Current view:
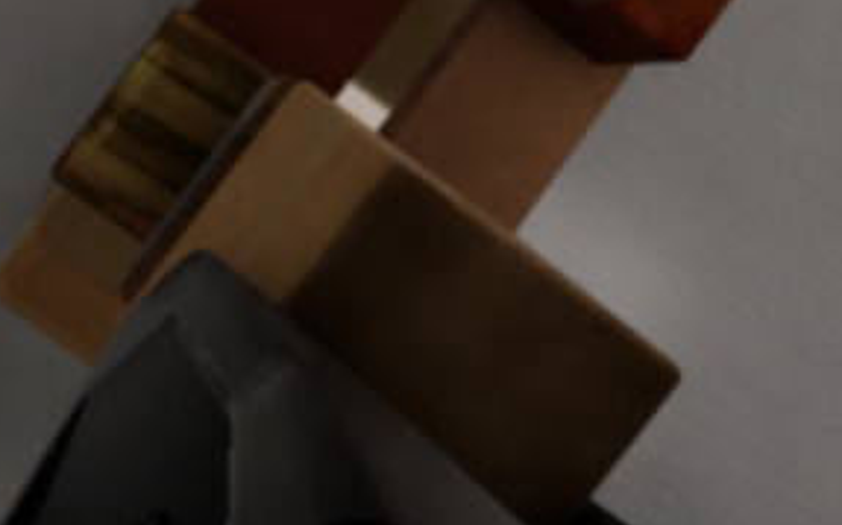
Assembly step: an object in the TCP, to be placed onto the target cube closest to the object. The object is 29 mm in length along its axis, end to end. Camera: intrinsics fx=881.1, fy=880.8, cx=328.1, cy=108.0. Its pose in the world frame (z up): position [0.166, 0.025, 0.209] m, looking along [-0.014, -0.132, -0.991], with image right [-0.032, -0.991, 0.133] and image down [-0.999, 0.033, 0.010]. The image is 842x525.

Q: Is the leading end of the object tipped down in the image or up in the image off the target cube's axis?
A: Up
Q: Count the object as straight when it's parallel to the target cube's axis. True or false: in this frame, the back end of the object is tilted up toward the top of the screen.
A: False
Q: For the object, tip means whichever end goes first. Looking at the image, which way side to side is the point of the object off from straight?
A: Left
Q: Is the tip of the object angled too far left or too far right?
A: Too far left
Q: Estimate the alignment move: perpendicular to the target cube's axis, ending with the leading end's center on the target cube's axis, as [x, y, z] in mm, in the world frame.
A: [0.2, 0.6, 0.0]
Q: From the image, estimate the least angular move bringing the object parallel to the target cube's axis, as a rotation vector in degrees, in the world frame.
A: [-6, 12, 0]
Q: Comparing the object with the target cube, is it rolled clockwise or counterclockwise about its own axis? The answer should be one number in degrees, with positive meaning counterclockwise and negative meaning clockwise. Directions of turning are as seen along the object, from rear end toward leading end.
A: 1
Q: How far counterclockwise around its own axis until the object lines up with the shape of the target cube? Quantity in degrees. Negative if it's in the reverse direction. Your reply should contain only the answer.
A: -1
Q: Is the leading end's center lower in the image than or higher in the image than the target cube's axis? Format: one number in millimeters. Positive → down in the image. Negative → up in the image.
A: 0.2
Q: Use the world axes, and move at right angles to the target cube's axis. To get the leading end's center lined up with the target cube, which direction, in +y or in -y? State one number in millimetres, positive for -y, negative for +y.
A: -0.6
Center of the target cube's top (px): x=312, y=263
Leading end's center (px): x=325, y=277
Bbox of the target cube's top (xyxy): [113, 69, 499, 455]
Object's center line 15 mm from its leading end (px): x=366, y=348
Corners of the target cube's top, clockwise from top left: x=284, y=69, x=499, y=232, x=339, y=455, x=113, y=296
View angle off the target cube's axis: 12°
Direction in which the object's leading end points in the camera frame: [-0.23, -0.21, 0.95]
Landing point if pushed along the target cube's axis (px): x=317, y=265
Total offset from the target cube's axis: 0.6 mm
